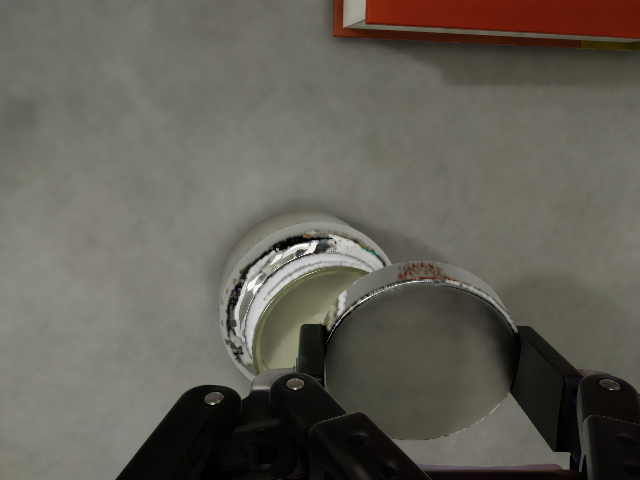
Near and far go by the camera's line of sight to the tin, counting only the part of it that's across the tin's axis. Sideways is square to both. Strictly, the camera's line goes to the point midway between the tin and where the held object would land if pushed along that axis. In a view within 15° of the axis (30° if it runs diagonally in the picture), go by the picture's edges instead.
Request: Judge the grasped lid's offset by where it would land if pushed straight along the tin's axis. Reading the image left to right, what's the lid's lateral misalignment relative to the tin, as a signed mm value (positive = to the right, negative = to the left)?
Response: +22.7 mm

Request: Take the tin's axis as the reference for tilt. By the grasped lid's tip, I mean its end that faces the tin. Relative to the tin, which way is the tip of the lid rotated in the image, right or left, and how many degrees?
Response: Right, 17.6 degrees
